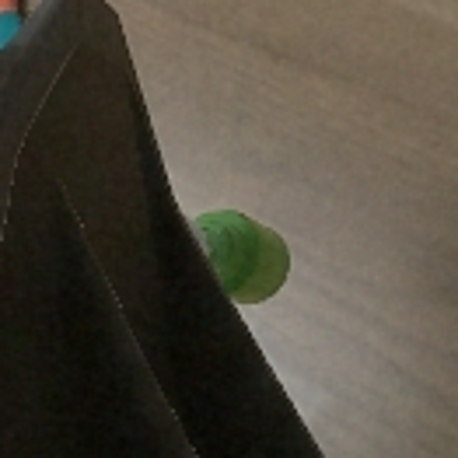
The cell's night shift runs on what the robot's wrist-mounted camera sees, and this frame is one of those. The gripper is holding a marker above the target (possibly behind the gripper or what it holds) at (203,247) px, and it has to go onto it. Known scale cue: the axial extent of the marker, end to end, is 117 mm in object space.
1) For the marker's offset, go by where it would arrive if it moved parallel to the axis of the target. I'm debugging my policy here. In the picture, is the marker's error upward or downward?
Downward
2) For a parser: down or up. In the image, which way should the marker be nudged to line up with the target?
up
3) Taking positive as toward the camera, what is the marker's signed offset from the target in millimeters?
-1.8 mm
